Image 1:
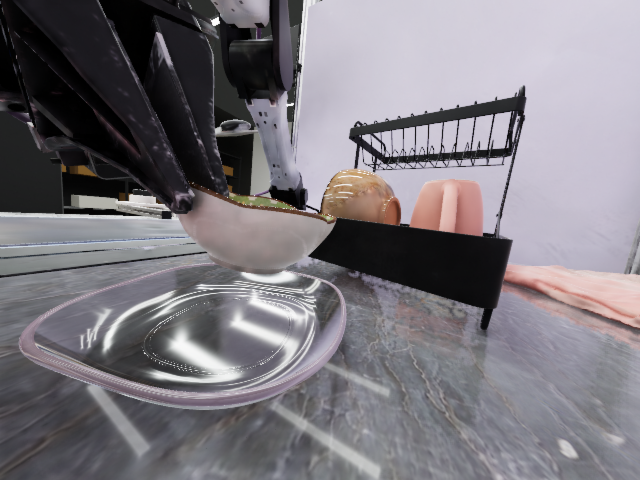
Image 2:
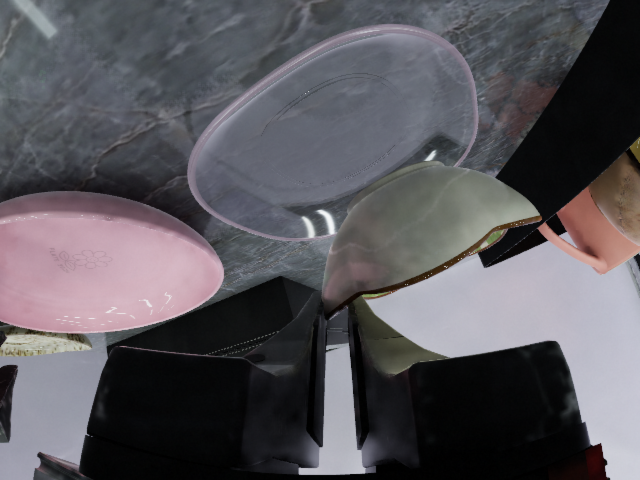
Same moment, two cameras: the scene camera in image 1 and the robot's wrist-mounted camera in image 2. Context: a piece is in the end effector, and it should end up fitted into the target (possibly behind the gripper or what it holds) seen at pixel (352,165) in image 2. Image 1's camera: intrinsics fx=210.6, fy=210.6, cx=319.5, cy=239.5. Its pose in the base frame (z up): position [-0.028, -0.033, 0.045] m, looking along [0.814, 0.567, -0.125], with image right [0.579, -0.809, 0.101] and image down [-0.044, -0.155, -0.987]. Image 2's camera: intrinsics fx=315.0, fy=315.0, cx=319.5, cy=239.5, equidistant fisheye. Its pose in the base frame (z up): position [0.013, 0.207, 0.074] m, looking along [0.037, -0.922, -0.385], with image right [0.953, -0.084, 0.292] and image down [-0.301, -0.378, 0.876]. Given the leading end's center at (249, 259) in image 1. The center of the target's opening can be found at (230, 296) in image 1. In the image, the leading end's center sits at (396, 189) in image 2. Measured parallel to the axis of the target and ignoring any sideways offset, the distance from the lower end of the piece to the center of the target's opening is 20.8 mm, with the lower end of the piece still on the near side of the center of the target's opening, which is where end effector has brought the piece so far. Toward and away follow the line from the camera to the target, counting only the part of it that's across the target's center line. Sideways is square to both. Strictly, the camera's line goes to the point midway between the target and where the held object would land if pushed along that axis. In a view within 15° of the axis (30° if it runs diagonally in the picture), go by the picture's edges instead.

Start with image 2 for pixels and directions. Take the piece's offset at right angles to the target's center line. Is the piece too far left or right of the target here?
right
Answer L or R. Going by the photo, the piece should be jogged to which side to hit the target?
L
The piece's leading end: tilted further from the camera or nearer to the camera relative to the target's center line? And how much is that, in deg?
9.3° nearer
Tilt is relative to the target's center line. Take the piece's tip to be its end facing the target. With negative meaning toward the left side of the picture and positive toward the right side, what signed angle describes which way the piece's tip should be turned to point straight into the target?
+1.6°
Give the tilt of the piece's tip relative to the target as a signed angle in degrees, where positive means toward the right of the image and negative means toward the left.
-1.6°
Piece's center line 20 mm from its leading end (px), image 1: (256, 231)
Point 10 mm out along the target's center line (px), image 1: (231, 280)
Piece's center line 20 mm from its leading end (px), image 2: (415, 228)
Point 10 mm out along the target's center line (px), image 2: (359, 182)
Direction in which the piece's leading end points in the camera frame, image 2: [-0.37, -0.90, 0.24]
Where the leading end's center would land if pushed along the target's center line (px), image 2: (379, 155)
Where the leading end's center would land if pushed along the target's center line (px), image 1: (247, 289)
